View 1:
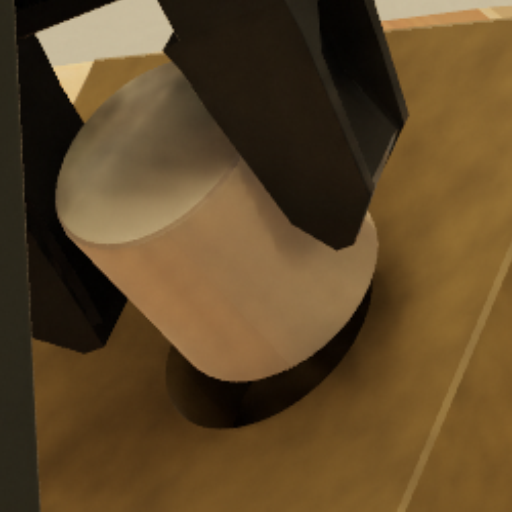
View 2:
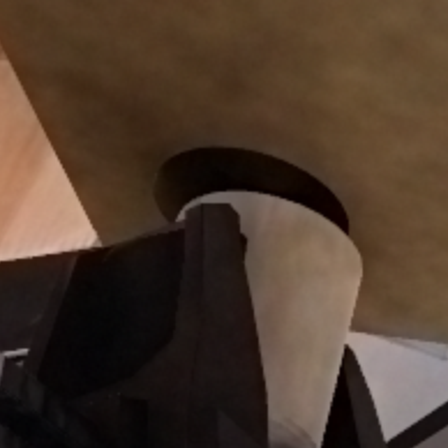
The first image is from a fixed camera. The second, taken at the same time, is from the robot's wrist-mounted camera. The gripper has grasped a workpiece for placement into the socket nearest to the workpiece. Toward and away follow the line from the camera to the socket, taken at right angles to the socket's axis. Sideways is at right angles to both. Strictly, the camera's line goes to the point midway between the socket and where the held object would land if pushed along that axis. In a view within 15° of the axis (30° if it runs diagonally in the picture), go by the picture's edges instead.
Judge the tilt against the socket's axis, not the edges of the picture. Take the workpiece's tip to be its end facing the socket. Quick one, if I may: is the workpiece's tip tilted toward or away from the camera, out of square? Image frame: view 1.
Away

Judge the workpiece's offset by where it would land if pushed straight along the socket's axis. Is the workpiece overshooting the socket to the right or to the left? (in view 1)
right

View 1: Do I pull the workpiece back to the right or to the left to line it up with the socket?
left

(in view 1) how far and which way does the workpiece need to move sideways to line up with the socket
5 mm left
